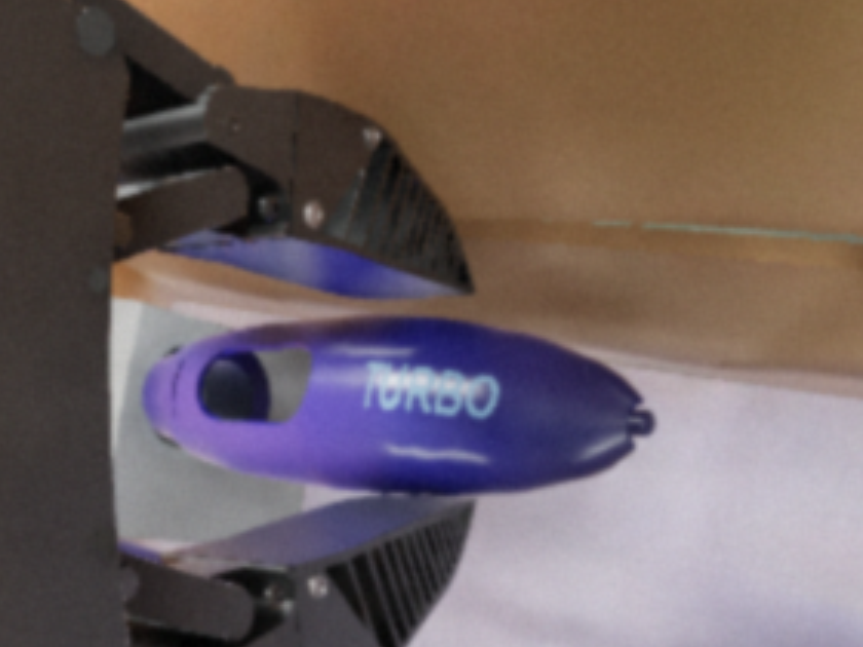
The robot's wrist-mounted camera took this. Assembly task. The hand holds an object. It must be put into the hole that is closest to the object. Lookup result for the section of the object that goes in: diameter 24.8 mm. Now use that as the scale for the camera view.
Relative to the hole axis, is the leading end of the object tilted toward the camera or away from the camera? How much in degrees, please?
Away, 6°
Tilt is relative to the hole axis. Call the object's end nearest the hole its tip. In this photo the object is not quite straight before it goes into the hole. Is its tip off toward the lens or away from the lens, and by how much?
Away from the lens, 6°
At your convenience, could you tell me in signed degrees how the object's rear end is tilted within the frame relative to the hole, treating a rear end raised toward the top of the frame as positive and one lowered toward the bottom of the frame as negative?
+5°
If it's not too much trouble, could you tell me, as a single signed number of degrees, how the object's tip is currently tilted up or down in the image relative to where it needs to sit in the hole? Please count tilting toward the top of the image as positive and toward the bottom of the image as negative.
-5°
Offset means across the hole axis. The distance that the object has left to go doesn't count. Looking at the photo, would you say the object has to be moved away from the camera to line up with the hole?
Yes
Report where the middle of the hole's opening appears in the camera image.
(188, 397)
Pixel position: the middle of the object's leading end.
(176, 396)
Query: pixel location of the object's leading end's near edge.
(141, 387)
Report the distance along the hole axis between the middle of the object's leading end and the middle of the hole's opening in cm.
0.22 cm
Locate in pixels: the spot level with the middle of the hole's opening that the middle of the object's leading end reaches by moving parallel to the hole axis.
(172, 395)
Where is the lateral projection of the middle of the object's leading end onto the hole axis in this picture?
(191, 398)
